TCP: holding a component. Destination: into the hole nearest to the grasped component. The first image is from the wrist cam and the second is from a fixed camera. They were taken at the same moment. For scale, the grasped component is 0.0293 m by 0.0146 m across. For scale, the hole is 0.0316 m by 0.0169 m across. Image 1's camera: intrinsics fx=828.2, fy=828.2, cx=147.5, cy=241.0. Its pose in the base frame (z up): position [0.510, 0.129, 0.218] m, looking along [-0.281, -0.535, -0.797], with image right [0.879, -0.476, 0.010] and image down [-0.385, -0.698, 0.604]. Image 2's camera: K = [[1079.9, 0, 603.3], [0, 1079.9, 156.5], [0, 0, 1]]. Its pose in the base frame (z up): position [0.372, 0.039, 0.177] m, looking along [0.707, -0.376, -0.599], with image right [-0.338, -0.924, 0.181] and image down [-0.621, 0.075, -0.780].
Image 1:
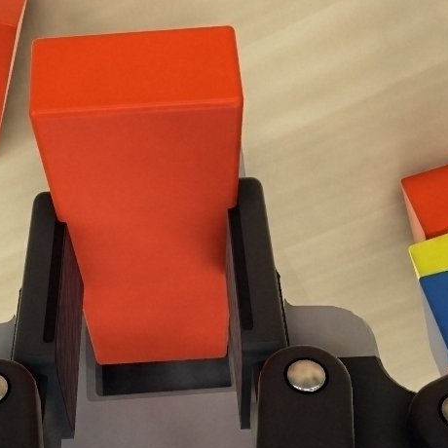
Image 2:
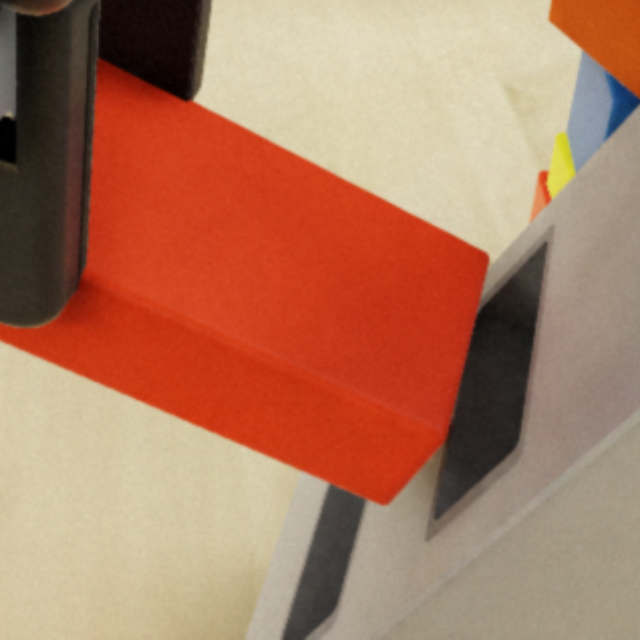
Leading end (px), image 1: (160, 333)
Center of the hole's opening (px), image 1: (162, 356)
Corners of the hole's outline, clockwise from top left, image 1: (94, 327), (227, 317), (234, 386), (95, 396)
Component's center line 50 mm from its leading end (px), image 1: (148, 216)
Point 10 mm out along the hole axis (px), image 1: (159, 341)
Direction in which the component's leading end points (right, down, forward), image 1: [0.05, 0.51, 0.86]
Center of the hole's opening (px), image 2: (494, 371)
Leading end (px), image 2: (443, 374)
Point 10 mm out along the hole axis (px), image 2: (419, 332)
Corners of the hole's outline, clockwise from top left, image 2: (548, 237), (518, 446), (432, 524), (475, 314)
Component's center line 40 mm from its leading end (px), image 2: (111, 216)
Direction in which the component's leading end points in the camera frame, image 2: [0.84, 0.47, 0.26]
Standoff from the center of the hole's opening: 4 mm
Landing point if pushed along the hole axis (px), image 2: (475, 390)
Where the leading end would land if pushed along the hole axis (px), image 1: (161, 339)
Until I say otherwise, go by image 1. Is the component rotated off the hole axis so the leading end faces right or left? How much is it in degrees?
Left, 2 degrees
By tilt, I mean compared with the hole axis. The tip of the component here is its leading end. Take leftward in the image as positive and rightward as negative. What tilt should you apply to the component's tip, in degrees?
-2°
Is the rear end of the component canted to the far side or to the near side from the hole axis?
Far side
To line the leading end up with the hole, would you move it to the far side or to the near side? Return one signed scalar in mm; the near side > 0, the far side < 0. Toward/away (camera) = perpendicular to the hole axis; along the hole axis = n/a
4
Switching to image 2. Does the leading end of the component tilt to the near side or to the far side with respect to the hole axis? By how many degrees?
Near side, 4 degrees
